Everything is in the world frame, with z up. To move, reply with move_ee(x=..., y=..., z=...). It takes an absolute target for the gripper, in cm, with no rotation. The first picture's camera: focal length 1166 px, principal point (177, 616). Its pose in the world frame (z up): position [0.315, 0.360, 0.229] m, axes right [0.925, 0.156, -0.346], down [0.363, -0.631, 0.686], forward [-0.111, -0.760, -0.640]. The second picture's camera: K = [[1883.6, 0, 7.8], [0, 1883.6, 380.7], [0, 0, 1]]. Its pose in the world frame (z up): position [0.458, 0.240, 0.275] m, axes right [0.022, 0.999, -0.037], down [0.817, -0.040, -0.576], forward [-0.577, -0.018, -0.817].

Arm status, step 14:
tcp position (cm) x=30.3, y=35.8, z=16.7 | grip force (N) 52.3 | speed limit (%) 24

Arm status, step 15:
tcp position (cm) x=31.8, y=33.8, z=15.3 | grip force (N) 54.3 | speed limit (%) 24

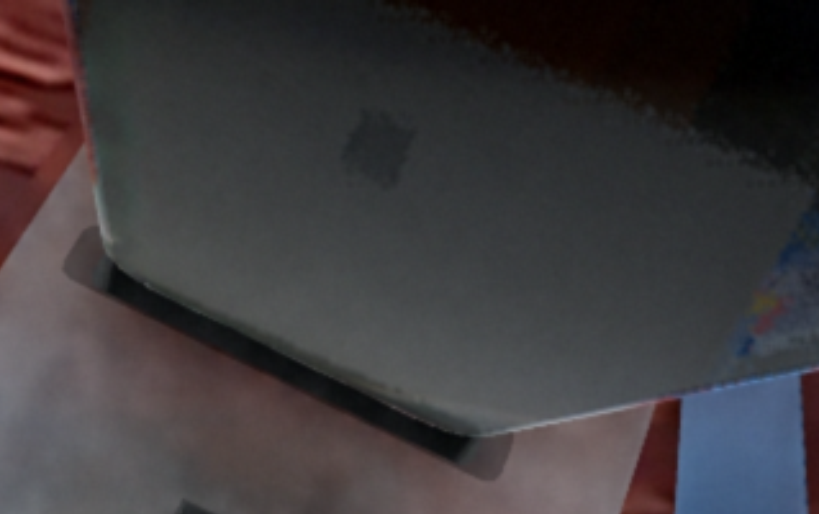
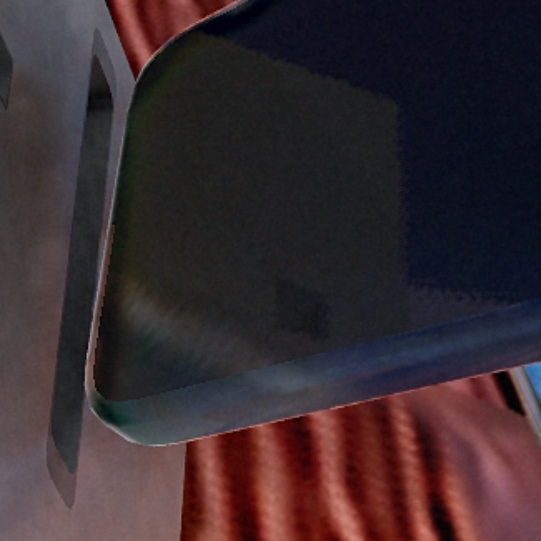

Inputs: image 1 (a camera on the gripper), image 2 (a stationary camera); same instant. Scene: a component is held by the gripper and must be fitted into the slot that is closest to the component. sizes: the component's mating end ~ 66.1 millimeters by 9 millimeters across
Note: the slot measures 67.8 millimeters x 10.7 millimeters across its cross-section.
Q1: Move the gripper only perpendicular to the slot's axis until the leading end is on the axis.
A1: move_ee(x=31.8, y=33.8, z=15.3)
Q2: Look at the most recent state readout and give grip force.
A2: 54.3 N
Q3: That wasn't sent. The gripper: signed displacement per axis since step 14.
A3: x=1.5, y=-2.0, z=-1.4
